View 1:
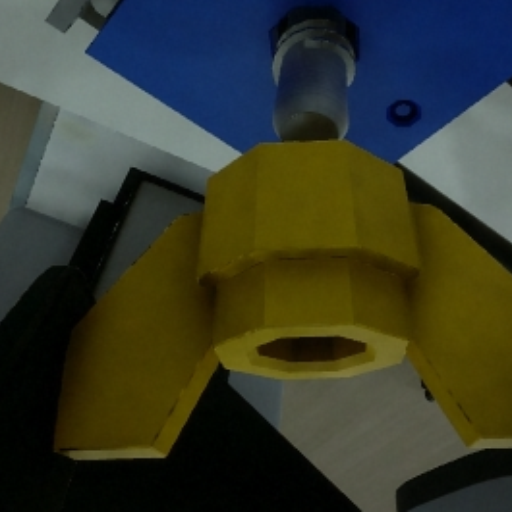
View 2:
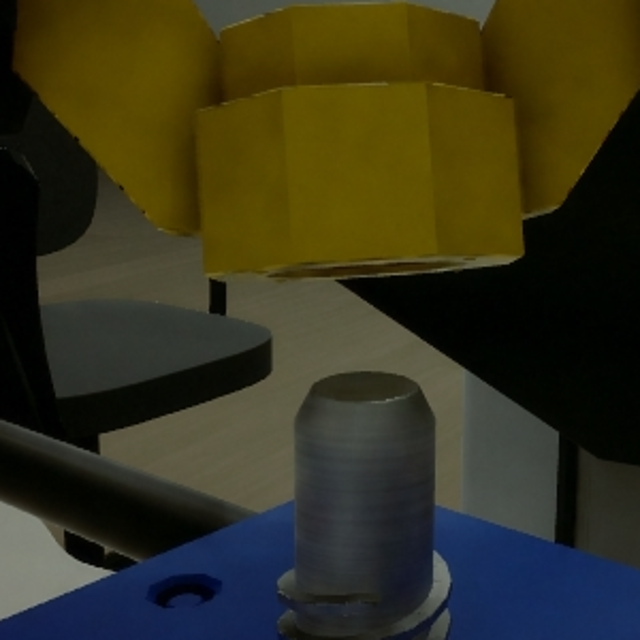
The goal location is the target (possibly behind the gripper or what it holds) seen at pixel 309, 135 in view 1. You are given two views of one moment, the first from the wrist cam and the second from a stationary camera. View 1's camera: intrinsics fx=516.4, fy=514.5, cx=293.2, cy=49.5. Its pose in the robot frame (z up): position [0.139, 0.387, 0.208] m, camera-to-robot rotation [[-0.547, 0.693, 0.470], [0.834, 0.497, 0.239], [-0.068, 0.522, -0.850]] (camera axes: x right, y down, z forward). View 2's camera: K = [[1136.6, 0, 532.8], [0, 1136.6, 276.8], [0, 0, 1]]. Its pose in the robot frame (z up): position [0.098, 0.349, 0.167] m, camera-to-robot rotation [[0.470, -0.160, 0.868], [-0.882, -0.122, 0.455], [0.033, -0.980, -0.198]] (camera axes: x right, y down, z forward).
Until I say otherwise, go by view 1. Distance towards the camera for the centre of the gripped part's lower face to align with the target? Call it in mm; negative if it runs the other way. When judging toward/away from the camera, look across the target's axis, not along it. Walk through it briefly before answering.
View 1: leading end at (305, 191), target at (309, 135)
View 2: leading end at (368, 272), target at (365, 385)
Let g be the gap along the axis, d the offset away from view 1's camera, and s the offset to the right in view 1
s ≈ 0.0 mm
In view 1 it looks 10.3 mm out along the axis: 0.66 g + 0.75 d = 10.3
In view 2 it looks 12.7 mm out along the axis: 0.96 g + 0.29 d + 0.02 s = 12.7
Solving: g = 12.4 mm, d = 2.8 mm
Answer: 2.8

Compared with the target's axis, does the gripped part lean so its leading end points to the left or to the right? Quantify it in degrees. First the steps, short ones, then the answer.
Leading end at (305, 191)
30 mm back along its center line: (312, 379)
If it were straight, that would be at (295, 358)
The difference has a component of 19.4 px to the right
At about 7.16 px/mm, that's 19.4 / 7.16 = 2.7 mm
Its rear end leans asin(2.7 / 30) = 5° that way, so its leading end points to the left
Answer: 5 degrees left

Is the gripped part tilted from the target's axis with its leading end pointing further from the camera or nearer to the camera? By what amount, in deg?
14 degrees nearer

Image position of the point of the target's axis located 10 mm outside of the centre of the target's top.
(306, 170)

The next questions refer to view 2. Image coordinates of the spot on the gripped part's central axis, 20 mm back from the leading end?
(356, 97)

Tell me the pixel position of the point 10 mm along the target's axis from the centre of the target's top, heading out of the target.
(366, 299)

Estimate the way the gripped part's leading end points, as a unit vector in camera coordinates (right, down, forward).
[0.07, 1.00, -0.04]

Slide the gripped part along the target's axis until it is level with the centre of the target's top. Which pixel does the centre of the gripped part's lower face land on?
(367, 378)

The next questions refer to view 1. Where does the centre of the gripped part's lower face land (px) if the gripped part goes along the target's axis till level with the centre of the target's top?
(308, 146)

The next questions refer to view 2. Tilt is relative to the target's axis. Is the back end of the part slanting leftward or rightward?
It slants leftward.
